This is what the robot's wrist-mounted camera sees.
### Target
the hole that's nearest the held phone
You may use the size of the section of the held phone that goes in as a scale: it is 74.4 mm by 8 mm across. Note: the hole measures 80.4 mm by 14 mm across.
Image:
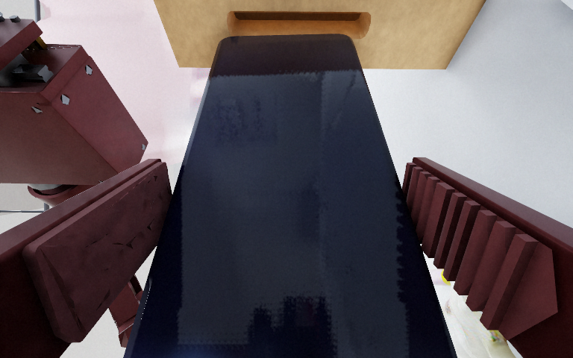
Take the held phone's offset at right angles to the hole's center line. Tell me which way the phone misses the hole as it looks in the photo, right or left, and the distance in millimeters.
Left, 7.7 millimeters
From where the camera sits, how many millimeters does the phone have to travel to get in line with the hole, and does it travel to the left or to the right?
7.7 mm, to the right
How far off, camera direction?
5.1 mm too far from the camera.
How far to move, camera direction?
5.1 mm toward the camera.
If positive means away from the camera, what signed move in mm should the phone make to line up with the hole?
-5.1 mm
